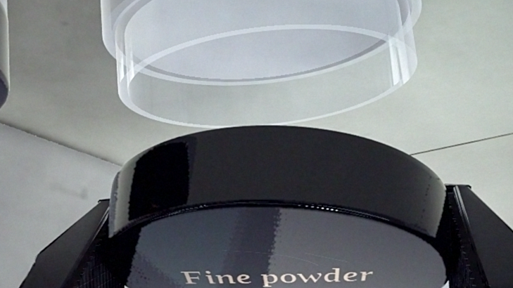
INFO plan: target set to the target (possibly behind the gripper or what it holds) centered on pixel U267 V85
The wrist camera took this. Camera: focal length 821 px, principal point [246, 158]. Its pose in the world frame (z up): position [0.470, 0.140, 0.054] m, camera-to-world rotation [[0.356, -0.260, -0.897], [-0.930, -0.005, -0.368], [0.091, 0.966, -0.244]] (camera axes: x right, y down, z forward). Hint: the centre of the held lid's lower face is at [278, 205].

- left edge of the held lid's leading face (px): [115, 203]
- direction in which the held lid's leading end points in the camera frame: [0.05, -0.89, 0.46]
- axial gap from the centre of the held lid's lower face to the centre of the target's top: 19.8 mm
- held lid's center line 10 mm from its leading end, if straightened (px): [284, 269]
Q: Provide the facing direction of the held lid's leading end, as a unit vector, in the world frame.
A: [-0.16, -0.21, -0.96]
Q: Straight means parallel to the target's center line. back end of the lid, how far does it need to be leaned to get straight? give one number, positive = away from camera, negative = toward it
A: +14°
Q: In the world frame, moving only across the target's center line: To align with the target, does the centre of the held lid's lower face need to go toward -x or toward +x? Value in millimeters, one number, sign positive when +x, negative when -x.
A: 1.1
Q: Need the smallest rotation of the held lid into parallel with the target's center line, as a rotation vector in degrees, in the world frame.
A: [12, -10, 0]
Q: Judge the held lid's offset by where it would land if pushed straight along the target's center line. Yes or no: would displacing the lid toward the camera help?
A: Yes
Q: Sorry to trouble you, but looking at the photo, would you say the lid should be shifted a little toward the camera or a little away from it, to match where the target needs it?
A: toward
